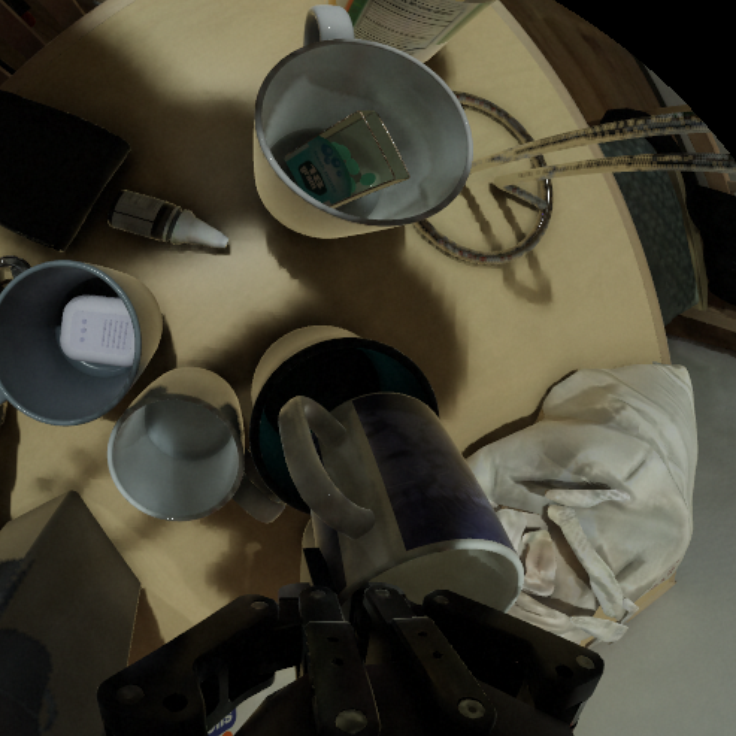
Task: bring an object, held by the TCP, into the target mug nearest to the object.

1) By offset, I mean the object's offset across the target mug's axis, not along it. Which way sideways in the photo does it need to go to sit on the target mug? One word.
left
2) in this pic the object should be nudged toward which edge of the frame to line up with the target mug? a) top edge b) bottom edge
a
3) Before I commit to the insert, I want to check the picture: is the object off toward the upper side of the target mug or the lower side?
It's off toward the lower side in the picture.
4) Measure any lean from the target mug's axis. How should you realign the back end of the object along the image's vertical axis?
Tilt it up
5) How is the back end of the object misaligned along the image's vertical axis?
Tilted down
